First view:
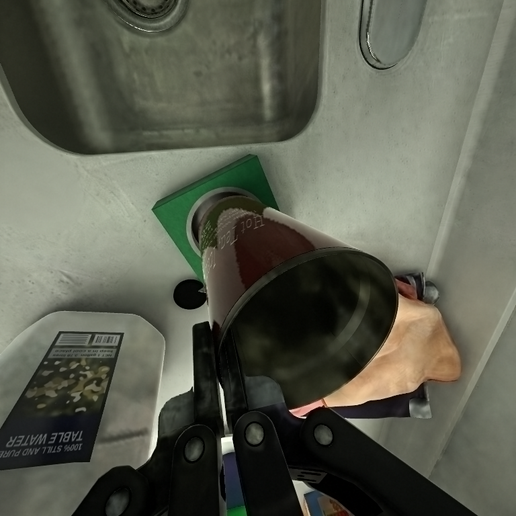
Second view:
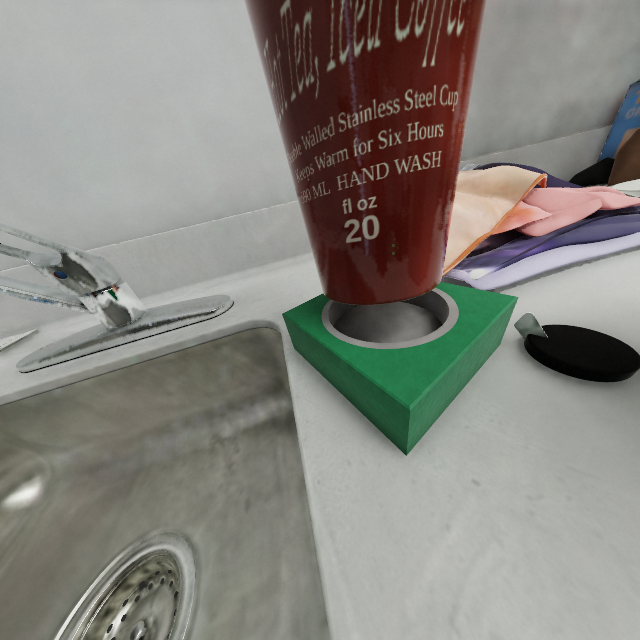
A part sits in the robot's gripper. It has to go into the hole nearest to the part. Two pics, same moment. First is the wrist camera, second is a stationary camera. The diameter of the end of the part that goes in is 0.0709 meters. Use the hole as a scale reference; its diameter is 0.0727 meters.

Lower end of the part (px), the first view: [236, 232]
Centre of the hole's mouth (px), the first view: [229, 229]
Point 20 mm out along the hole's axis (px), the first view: [232, 236]
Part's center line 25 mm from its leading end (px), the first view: [243, 242]
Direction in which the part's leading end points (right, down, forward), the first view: [-0.32, -0.42, 0.85]
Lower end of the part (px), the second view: [376, 283]
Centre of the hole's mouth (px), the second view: [382, 306]
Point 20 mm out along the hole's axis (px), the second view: [382, 277]
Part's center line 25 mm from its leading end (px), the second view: [374, 241]
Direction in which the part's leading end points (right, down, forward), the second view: [0.19, 0.88, 0.44]
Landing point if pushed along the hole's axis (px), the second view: [377, 303]
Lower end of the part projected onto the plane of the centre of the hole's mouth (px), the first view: [233, 227]

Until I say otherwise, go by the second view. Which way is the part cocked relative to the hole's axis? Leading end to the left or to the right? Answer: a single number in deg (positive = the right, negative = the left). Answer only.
1

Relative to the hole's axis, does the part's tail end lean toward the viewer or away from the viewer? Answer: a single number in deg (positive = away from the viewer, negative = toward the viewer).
6

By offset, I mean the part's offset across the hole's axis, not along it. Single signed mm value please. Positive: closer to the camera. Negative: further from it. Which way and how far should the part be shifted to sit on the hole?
3

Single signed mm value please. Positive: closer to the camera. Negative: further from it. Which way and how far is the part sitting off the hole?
-3
